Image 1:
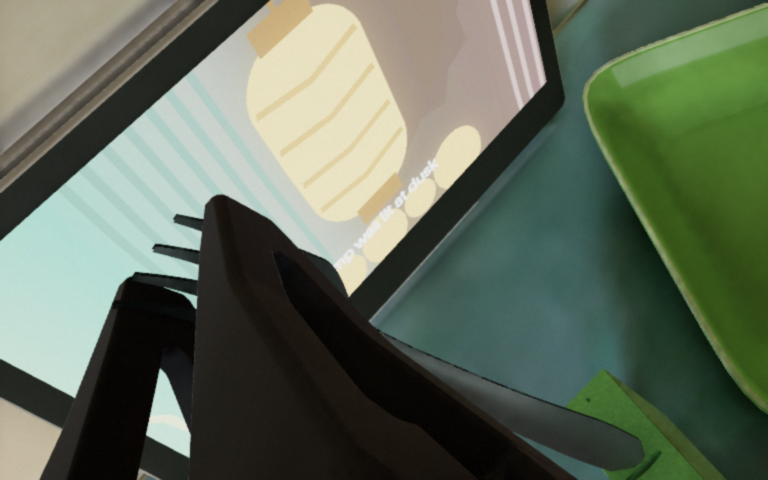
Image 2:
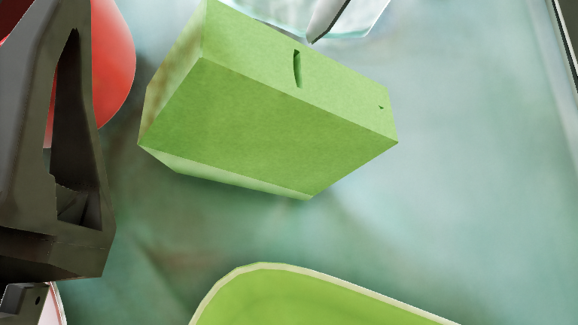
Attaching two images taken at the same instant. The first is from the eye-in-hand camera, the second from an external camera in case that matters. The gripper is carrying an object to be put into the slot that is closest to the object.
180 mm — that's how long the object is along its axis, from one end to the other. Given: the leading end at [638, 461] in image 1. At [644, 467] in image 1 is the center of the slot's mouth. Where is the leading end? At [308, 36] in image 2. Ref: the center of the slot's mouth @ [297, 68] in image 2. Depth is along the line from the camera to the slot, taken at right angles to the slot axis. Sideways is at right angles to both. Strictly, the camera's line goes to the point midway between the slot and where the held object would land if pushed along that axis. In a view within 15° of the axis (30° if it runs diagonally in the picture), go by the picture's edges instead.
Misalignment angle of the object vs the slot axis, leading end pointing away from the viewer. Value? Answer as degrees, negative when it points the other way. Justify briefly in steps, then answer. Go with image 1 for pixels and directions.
Leading end at [638, 461]
50 mm back along its center line: [554, 424]
If it were straight, that would be at [546, 399]
The difference has a component of 18.1 px toward the viewer
At about 2.67 px/mm, that's 18.1 / 2.67 = 6.8 mm
Its back end leans asin(6.8 / 50) = 8° that way, so its leading end points away from the viewer
Final answer: +8
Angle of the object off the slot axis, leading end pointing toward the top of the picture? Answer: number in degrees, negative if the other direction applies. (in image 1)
+5
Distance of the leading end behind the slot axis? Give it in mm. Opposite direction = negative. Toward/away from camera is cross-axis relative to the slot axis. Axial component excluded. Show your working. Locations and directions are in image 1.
Image 1: leading end at [638, 461], slot at [644, 467]
Image 2: leading end at [308, 36], slot at [297, 68]
Let g be the gap along the axis, d the offset away from image 1's camera, and s the offset downward in image 1
s ≈ -0.6 mm
In image 1 it looks 2.4 mm out along the axis: 0.58 g + 0.82 d = 2.4
In image 2 it looks 8.1 mm out along the axis: 0.83 g + 0.42 d + 0.37 s = 8.1
Solving: g = 13.3 mm, d = -6.5 mm
Final answer: -6.5
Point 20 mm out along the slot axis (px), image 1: [611, 445]
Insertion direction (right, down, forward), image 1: [0.71, 0.52, 0.47]
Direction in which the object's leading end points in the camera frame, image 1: [0.70, 0.40, 0.59]
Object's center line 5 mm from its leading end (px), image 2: [317, 23]
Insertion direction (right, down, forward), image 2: [-0.58, 0.44, 0.68]
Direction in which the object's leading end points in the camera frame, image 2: [-0.44, 0.52, 0.73]
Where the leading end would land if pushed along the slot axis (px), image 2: [280, 65]
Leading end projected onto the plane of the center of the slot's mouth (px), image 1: [660, 476]
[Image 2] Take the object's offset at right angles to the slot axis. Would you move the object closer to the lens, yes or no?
No
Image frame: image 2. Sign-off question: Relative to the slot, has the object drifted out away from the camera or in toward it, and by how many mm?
In toward the camera, 5.3 mm
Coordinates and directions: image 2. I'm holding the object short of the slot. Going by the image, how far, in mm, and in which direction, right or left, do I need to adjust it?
4.0 mm, right
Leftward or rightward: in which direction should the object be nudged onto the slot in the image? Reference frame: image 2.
Rightward
